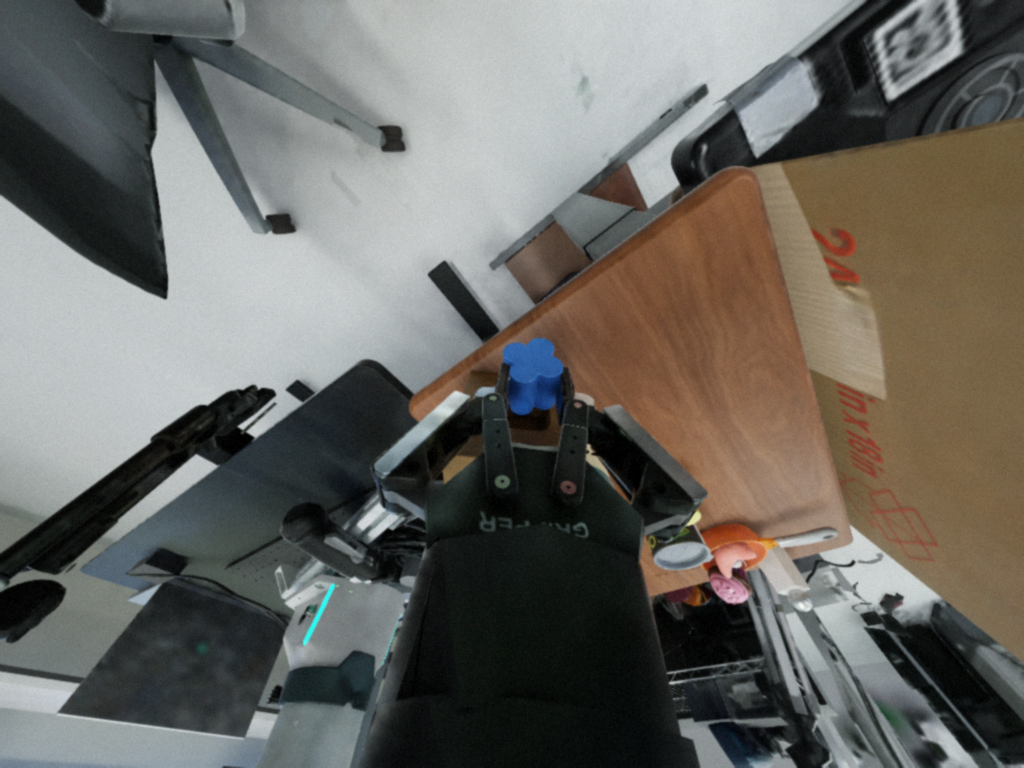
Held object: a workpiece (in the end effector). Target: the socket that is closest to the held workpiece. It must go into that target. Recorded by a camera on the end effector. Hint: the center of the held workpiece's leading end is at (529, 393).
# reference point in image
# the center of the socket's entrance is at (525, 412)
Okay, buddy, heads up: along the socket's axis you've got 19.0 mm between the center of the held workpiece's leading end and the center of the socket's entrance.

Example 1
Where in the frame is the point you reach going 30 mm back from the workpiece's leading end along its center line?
(531, 368)
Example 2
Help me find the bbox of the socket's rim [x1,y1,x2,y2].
[496, 394, 551, 431]
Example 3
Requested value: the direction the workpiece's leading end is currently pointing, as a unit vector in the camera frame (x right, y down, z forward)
[-0.01, 0.59, 0.81]
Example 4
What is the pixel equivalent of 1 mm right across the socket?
1.3
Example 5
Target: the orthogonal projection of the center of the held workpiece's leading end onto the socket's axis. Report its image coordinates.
(526, 392)
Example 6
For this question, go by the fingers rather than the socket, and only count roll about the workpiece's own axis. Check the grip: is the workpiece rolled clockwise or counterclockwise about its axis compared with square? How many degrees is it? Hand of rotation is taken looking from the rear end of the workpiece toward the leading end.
Counterclockwise, 20 deg
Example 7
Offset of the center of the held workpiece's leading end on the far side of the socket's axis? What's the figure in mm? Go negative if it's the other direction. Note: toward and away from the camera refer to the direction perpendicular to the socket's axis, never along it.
0
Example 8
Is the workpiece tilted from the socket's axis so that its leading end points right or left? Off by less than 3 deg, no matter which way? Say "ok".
ok
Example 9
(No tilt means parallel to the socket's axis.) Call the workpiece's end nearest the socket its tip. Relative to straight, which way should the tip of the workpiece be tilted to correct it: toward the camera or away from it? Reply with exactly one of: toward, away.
toward
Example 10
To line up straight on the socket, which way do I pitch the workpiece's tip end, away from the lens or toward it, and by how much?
Toward the lens, 19°
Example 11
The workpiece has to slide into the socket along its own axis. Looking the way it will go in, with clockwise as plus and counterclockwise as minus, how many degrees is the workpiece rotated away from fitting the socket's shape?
-20°
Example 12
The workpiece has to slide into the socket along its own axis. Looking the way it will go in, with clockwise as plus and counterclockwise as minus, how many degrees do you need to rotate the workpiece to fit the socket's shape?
+20°
